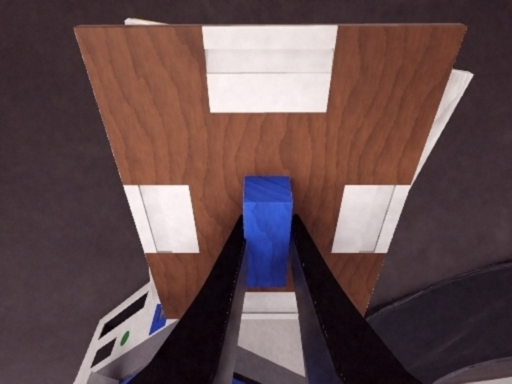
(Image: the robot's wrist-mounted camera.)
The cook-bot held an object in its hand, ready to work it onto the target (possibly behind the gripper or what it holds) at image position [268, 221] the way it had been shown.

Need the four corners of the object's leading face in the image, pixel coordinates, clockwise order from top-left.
[79, 24], [460, 23], [361, 312], [166, 312]
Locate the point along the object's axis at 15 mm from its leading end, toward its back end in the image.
[266, 242]
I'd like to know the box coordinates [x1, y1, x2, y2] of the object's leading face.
[79, 23, 460, 312]
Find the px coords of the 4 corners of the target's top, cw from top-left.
[122, 18], [476, 73], [338, 318], [151, 304]
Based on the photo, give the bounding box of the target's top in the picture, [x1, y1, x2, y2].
[122, 18, 476, 318]
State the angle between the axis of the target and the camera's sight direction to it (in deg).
43.4°
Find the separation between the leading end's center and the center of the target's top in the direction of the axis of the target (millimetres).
3.0 mm
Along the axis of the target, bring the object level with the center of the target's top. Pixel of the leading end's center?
[265, 210]
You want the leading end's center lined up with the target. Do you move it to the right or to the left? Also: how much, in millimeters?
Right, 1.0 mm
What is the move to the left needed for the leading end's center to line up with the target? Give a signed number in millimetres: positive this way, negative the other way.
-1.0
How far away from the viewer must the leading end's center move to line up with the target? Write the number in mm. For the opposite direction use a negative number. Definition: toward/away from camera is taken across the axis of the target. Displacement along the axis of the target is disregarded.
6.2
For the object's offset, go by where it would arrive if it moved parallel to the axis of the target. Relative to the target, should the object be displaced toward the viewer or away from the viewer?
Away from the viewer
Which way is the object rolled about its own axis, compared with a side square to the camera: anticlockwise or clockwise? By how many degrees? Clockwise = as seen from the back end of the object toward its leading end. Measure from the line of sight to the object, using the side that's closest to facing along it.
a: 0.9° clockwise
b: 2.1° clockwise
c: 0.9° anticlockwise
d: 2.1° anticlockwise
b
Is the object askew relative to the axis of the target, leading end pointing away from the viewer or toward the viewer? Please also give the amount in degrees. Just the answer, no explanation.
Away, 1.0°
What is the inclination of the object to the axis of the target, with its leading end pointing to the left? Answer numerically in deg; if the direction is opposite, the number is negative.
-0.3
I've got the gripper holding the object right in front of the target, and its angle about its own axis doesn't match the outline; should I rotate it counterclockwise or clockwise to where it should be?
Rotate it 8.5° clockwise.
